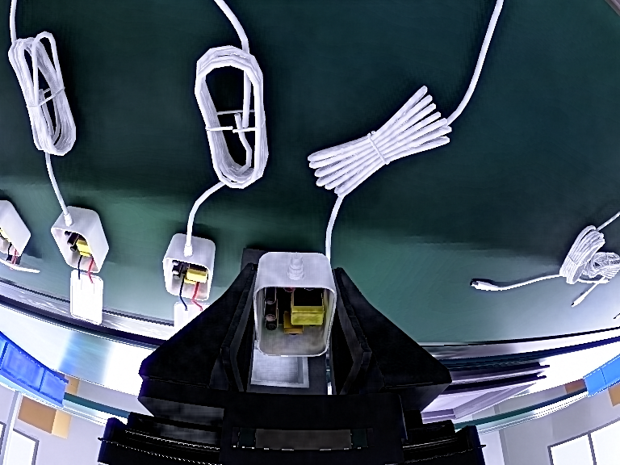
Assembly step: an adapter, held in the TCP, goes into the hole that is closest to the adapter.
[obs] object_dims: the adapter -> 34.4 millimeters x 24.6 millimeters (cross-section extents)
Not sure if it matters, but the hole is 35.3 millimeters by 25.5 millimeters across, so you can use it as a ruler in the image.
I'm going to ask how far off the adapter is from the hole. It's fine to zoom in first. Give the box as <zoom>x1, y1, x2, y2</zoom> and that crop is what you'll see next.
<zoom>200, 180, 400, 380</zoom>
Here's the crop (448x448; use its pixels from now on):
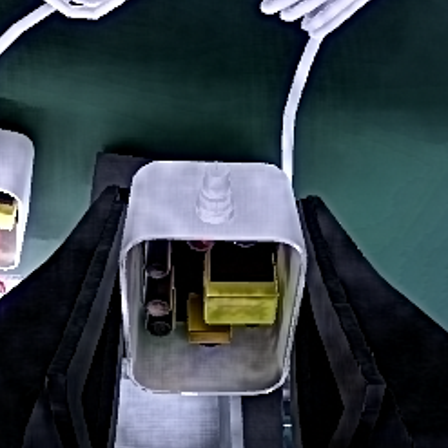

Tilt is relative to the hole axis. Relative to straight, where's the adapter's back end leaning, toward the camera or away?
It's leaning away from the camera.

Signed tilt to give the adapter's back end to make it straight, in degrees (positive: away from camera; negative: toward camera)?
-11°

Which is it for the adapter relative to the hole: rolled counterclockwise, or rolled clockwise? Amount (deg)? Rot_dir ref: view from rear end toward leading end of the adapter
0°

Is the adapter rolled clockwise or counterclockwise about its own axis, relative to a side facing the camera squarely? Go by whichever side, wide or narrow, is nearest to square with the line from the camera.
Counterclockwise

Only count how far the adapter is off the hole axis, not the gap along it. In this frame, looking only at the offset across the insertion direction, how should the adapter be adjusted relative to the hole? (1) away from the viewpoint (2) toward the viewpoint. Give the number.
2

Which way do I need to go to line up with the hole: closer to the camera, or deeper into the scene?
Closer to the camera.

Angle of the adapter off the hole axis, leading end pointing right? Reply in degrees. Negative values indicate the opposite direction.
12

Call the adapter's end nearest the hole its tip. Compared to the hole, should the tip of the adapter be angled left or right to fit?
Left.

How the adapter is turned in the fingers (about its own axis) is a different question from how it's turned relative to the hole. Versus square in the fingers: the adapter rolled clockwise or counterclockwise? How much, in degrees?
1° counterclockwise
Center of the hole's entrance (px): (165, 406)
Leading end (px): (205, 353)
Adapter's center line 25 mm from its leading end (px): (209, 280)
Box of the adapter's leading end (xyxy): [142, 314, 271, 395]
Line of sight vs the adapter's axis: 38°
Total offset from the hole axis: 7.7 mm
